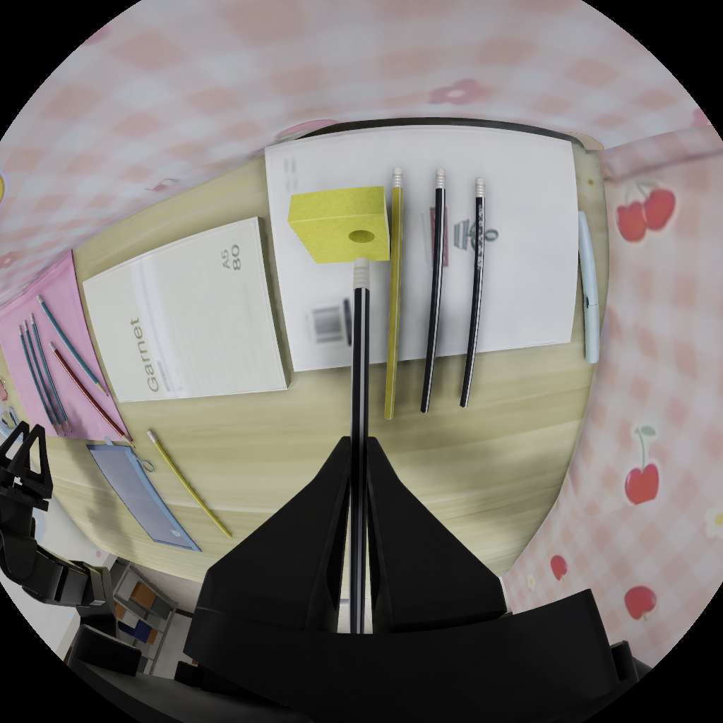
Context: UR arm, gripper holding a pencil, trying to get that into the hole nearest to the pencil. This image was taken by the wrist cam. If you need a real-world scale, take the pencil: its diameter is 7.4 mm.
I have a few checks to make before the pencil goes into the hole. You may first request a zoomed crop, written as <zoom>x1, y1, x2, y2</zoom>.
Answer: <zoom>310, 220, 440, 350</zoom>
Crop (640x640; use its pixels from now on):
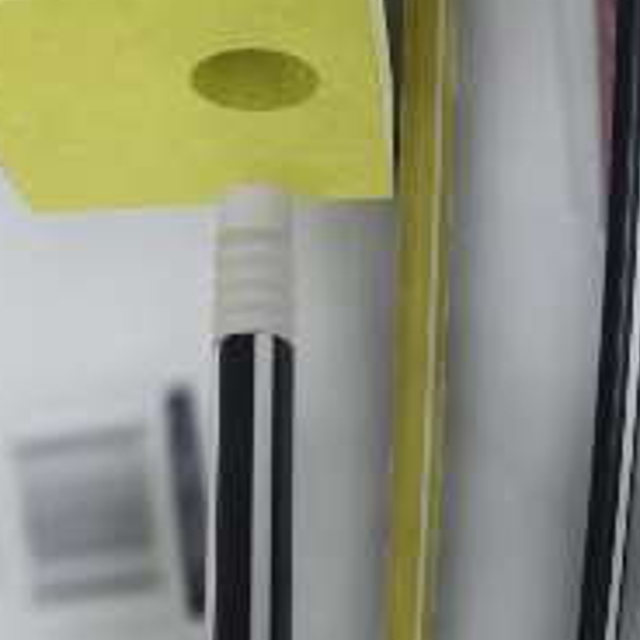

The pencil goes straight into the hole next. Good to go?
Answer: Not yet. Swing the pencil's tail end 4 degrees farther from the camera, pivoting on its leading end. Then guide it straight in.
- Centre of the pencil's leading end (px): (256, 195)
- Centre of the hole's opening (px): (254, 81)
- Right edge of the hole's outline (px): (320, 83)
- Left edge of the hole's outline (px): (189, 80)
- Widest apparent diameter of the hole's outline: 130 px
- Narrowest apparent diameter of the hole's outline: 63 px
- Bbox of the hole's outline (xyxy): [189, 48, 319, 111]
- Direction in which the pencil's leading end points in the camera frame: [0.01, -0.99, 0.17]
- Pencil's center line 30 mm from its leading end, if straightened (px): (249, 518)
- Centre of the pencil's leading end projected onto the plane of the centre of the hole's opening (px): (258, 82)
